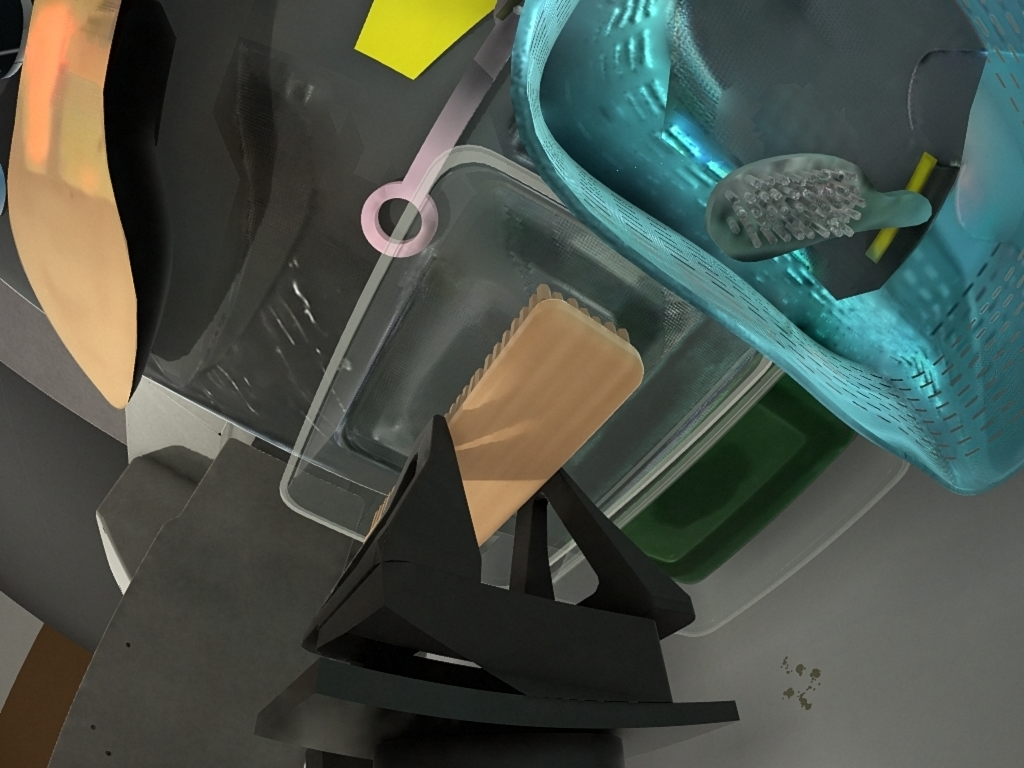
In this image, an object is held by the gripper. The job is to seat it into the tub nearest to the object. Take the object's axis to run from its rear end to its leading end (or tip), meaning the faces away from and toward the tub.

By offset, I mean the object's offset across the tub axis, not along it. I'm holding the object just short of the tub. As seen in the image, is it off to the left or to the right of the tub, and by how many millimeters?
To the left, 4.1 mm

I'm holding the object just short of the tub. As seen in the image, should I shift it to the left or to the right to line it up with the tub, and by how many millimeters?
To the right, 4.1 mm

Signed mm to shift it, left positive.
-4.1 mm

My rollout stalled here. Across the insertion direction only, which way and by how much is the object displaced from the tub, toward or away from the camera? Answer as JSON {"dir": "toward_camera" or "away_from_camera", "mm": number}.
{"dir": "toward_camera", "mm": 3.1}
